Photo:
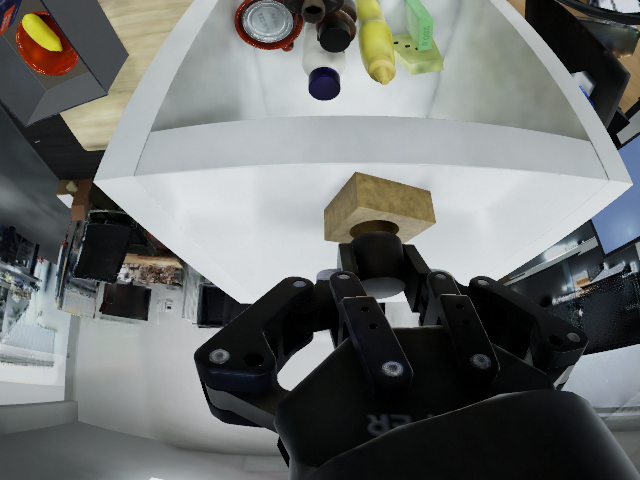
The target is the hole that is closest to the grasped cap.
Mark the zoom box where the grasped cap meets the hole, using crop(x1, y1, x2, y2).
crop(280, 170, 440, 330)
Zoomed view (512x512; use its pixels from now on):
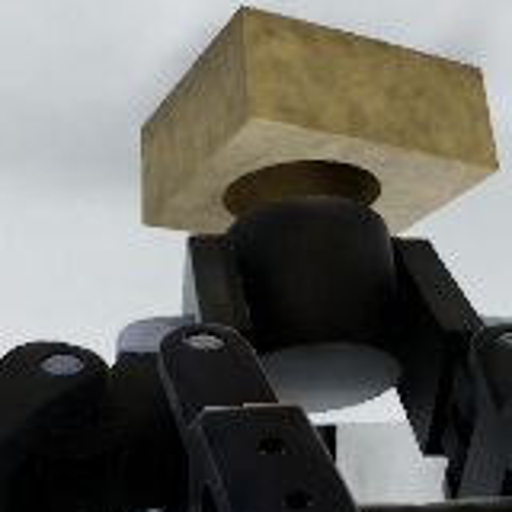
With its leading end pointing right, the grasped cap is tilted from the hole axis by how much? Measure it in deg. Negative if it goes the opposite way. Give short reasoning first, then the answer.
Leading end at (304, 244)
20 mm back along its center line: (313, 346)
If it were straight, that would be at (311, 354)
The difference has a component of 2.3 px right
At about 5.97 px/mm, that's 2.3 / 5.97 = 0.4 mm
Its tail end leans asin(0.4 / 20) = 1° that way, so its leading end points left
Final answer: -1
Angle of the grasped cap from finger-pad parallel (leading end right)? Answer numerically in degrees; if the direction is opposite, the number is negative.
0
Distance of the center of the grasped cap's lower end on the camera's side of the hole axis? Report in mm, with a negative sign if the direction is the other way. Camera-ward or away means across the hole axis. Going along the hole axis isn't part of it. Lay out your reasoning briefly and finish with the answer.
Leading end at (304, 244), hole at (301, 196)
Gap along the axis ≈ 15.5 mm
Pushed straight in, it lands at (298, 164)
Its miss has a component of 31.7 px toward the camera
Scale that way ≈ 2.24 px/mm
Offset = 31.7 / 2.24 = 14.2 mm
Final answer: +14.2
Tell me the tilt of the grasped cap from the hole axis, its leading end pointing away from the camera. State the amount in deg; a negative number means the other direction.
+11
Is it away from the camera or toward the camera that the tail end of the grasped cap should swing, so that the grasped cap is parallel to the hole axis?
Away
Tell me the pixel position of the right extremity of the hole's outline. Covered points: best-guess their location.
(382, 190)
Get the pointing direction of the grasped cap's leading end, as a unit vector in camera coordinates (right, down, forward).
[0.02, -0.83, 0.56]
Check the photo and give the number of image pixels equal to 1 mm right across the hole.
5.1
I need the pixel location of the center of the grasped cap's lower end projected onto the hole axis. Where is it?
(307, 271)
